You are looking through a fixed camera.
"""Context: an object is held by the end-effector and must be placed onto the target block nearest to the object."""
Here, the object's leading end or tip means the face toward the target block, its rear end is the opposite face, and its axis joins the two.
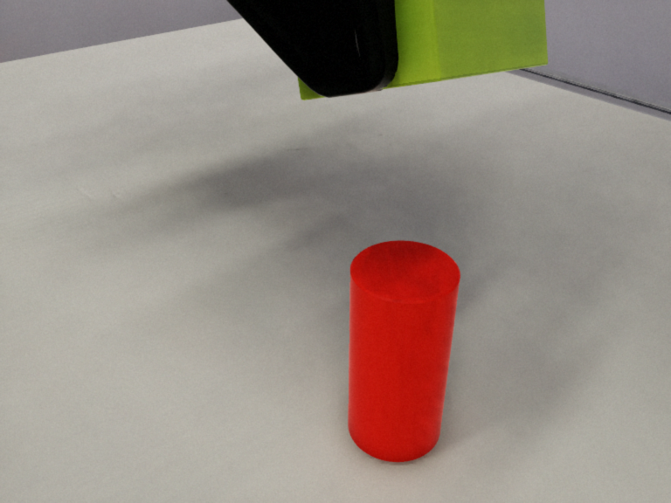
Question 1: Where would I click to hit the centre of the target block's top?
[404, 268]
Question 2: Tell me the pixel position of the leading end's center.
[437, 80]
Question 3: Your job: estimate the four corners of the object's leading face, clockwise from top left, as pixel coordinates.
[299, 100], [435, 80], [548, 64], [440, 81]
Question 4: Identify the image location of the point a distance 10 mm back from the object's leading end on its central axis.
[431, 24]
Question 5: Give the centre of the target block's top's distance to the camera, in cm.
14.5 cm
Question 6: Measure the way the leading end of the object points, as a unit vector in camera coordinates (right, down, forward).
[0.14, 0.96, 0.24]
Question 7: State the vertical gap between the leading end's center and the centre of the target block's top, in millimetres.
43.3 mm
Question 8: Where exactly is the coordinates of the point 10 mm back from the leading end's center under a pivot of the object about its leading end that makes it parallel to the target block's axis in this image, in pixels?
[442, 25]
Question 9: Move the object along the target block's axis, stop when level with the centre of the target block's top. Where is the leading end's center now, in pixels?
[420, 273]
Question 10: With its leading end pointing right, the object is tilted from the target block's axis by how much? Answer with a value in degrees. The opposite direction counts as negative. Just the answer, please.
11
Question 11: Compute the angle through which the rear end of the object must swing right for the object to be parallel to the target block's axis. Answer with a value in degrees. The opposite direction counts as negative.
11
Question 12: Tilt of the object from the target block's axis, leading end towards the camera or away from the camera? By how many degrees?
Towards, 18°
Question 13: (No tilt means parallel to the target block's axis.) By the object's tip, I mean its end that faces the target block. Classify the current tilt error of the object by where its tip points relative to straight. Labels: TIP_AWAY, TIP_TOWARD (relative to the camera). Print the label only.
TIP_TOWARD
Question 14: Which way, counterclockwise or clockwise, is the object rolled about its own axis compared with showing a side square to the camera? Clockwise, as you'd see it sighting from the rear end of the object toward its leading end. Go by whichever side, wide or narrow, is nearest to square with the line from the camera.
Clockwise
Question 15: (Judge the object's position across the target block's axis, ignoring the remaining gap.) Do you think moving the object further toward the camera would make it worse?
Yes
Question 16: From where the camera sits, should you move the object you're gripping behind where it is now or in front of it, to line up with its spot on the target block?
Behind
